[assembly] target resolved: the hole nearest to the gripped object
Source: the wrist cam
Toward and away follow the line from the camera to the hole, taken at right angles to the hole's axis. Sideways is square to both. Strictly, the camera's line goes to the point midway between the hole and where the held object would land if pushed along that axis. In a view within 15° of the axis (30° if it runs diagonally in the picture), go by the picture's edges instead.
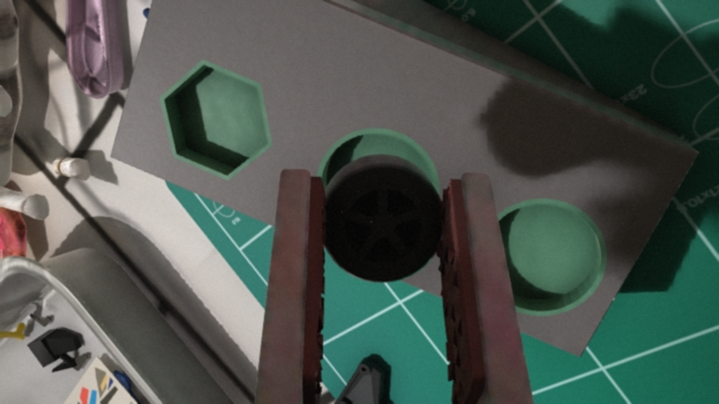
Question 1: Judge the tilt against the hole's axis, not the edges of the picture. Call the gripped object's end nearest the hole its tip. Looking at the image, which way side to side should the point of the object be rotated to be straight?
Right
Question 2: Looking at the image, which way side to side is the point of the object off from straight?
Left
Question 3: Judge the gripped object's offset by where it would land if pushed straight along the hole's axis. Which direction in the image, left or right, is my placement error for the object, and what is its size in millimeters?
Right, 2.6 mm
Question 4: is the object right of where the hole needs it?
yes
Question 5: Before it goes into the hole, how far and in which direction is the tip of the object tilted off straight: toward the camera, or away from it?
7.3° away from the camera
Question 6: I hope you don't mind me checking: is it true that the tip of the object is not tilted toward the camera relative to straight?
Yes
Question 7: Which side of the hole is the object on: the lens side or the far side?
the lens side
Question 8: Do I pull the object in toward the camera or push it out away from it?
Push it out away from the camera, 6.1 mm.
